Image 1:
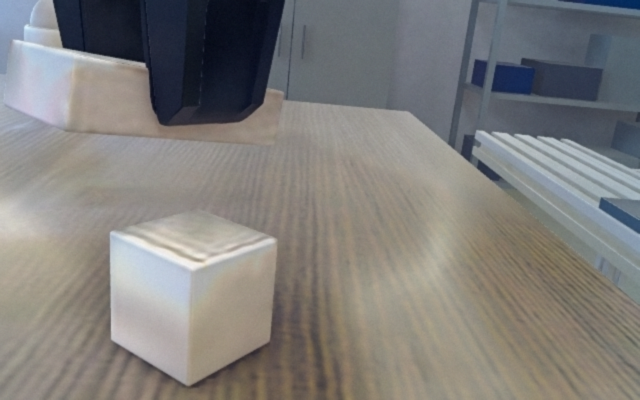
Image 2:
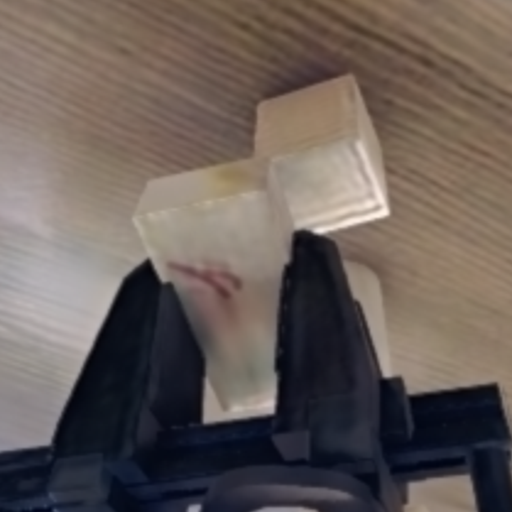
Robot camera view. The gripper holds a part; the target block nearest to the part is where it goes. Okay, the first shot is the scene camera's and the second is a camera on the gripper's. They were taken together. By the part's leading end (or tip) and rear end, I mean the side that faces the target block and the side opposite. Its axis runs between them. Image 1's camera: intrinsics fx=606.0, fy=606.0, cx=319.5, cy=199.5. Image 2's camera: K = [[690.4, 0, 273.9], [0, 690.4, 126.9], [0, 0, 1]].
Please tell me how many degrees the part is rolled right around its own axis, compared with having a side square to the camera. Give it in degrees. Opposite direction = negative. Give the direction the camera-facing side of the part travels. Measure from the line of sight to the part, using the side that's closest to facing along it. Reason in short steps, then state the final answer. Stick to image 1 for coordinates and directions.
Across its leading end, its midline runs from (31,118) to (240,135)
Square to the camera, that would run from (21,106) to (268,148)
So it's rolled about 35° right
Answer: 35
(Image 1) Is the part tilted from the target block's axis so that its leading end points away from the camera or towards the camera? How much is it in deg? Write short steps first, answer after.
If it were straight, the part would be seen about 78° from end-on
It's seen about 83° from end-on
Its rear end leans 83 - 78 = 5° away from the camera, so its leading end points towards the camera
Answer: Towards, 5°
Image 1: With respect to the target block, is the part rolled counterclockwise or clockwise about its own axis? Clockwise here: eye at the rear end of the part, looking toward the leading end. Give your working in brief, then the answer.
Across its leading end, its midline runs from (31,118) to (240,135)
Matched to the target block, that would run from (37,120) to (233,134)
So it's rolled about 5° clockwise
Answer: Clockwise
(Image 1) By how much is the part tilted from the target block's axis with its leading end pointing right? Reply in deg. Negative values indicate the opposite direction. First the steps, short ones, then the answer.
Leading end at (151,128)
10 mm back along its center line: (157,88)
If it were straight, that would be at (152,87)
The difference has a component of 5.2 px right
At about 4.27 px/mm, that's 5.2 / 4.27 = 1.2 mm
Its rear end leans asin(1.2 / 10) = 7° that way, so its leading end points left
Answer: -7
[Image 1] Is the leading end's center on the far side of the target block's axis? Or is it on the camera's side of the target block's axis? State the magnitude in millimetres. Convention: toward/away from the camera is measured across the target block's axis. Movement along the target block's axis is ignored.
Far side, 15.2 mm
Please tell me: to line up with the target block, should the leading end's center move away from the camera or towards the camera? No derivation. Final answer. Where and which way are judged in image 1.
Towards
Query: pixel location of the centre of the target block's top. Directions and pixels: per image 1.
(196,234)
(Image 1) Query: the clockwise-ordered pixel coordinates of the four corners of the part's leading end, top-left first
(1,106), (208,125), (275,147), (65,132)
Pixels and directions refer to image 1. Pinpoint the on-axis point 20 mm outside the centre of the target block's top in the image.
(199,152)
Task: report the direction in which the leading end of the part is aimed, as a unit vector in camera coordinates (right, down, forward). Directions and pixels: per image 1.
[-0.20, 0.96, 0.19]
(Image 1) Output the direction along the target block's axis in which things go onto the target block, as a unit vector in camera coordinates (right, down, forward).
[-0.10, 0.95, 0.30]
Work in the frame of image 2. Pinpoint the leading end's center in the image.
(248,269)
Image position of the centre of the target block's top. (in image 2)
(322,192)
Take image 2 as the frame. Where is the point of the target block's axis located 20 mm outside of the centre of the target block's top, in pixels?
(324,249)
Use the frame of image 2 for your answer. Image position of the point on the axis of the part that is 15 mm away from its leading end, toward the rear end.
(241,314)
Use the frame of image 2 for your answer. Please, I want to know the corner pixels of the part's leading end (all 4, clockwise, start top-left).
(147,179), (270,152), (337,349), (230,366)
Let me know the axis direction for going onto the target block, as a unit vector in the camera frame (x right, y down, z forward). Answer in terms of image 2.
[0.04, -0.59, 0.80]
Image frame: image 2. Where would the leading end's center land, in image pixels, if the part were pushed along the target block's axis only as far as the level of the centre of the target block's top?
(253,206)
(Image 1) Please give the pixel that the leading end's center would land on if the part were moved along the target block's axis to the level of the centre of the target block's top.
(150,212)
